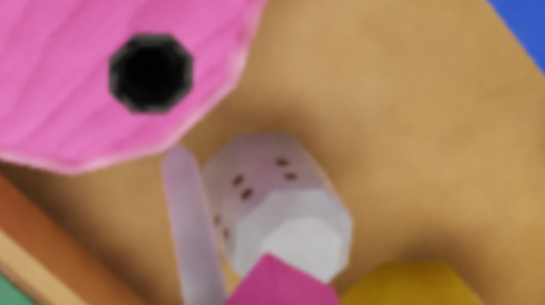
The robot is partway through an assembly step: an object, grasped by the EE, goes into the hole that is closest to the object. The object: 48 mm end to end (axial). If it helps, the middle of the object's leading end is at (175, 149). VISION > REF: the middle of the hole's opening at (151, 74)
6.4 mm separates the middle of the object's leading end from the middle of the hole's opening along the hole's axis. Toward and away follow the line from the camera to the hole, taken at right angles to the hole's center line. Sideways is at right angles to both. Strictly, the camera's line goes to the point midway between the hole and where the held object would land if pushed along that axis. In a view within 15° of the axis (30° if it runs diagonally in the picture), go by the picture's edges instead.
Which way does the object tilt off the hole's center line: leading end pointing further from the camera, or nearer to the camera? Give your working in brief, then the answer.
Leading end at (175, 149)
20 mm back along its center line: (195, 245)
If it were straight, that would be at (213, 227)
The difference has a component of 8.5 px further from the camera
At about 9.09 px/mm, that's 8.5 / 9.09 = 0.9 mm
Its tail end leans asin(0.9 / 20) = 3° that way, so its leading end points nearer to the camera
Final answer: Nearer
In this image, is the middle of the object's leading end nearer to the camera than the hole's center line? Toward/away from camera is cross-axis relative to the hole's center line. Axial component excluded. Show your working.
Leading end at (175, 149), hole at (151, 74)
Gap along the axis ≈ 6.4 mm
Pushed straight in, it lands at (166, 129)
Its miss has a component of 55.7 px further from the camera
Scale that way ≈ 7.88 px/mm
Offset = 55.7 / 7.88 = 7.1 mm
Final answer: No
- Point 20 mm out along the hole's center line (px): (184, 136)
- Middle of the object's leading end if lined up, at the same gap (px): (160, 92)
